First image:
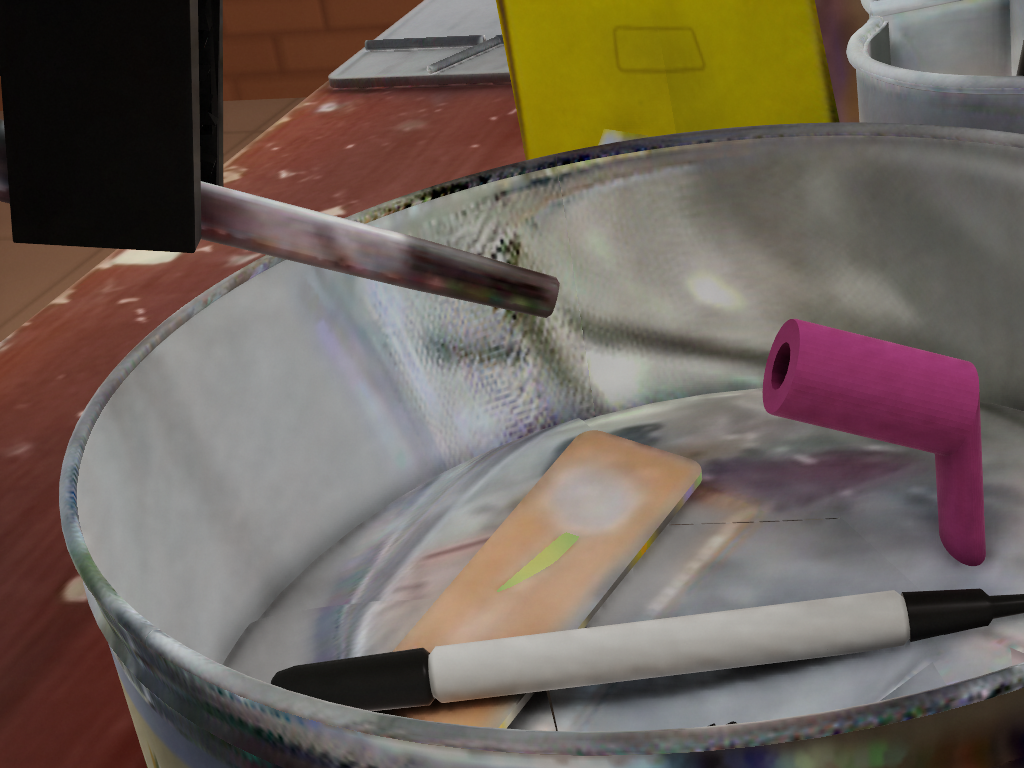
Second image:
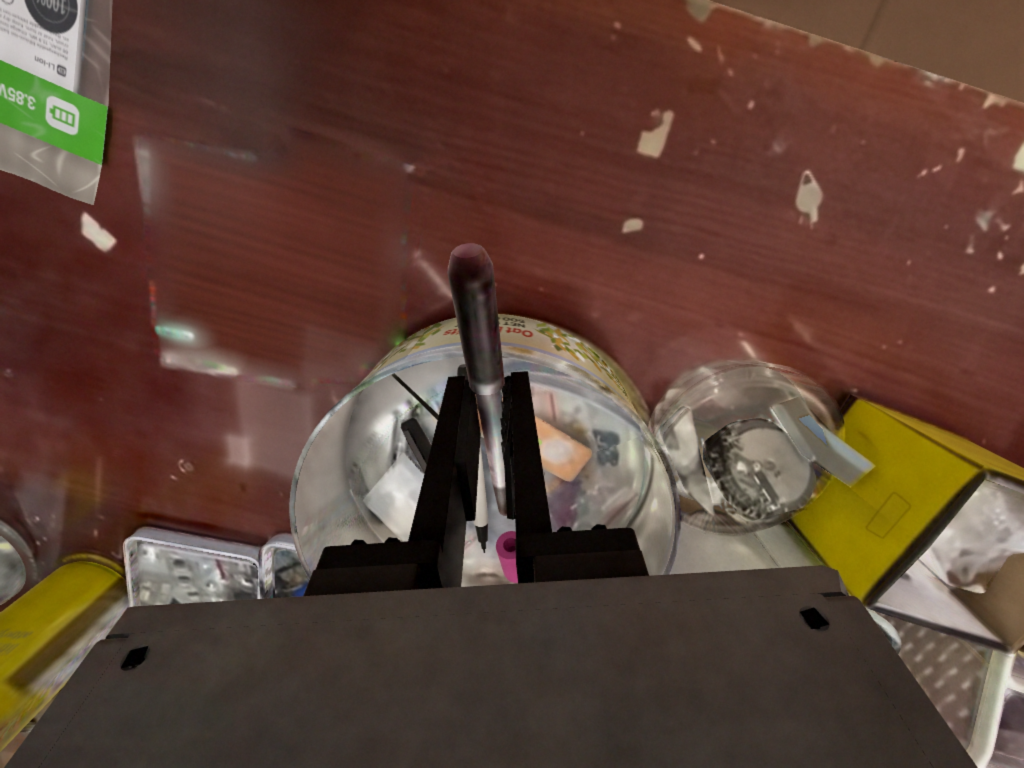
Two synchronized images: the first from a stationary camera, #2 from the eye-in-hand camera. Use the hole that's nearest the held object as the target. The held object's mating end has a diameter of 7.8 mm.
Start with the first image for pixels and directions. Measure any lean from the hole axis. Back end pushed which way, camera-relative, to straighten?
Toward the camera.
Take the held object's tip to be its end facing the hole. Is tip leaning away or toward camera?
toward
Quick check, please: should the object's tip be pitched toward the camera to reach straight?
No
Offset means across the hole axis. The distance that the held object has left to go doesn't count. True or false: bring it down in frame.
True
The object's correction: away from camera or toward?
Toward the camera.
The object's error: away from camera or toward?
Away from the camera.
